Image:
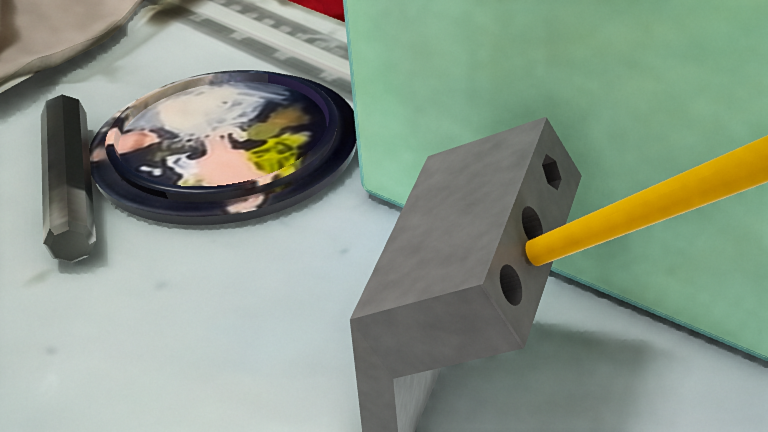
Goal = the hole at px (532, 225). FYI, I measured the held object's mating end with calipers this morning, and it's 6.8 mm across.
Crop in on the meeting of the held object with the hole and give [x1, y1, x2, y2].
[480, 180, 660, 360]
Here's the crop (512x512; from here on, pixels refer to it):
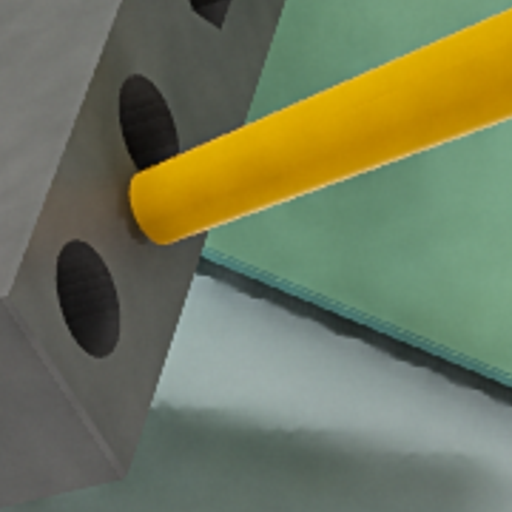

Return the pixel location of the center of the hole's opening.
(149, 130)

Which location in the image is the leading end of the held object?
(152, 208)

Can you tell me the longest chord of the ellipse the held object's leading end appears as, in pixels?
77 px

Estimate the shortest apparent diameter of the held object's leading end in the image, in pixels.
39 px

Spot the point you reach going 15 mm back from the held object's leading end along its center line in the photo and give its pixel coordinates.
(305, 147)

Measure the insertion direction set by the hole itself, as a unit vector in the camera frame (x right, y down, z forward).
[-0.80, 0.25, 0.54]

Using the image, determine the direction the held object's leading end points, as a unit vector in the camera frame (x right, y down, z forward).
[-0.74, 0.34, 0.58]

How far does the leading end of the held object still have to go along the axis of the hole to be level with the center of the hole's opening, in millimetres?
1.4 mm

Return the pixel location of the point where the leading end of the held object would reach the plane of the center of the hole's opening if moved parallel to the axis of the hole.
(138, 212)

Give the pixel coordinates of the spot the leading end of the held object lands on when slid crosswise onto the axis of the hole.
(163, 126)

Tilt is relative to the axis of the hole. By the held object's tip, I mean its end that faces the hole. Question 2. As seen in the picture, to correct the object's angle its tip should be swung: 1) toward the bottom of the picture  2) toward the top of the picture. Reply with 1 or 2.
2

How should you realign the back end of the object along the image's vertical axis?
Tilt it down

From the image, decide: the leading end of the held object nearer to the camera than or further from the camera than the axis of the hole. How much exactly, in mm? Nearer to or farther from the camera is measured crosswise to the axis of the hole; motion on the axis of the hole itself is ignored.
Nearer, 5.9 mm

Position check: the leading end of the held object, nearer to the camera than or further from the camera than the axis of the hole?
Nearer

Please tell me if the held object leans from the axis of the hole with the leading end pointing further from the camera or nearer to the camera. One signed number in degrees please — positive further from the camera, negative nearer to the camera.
3.0

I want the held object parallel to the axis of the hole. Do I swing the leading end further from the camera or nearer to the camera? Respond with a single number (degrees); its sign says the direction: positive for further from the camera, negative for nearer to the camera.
-3.0
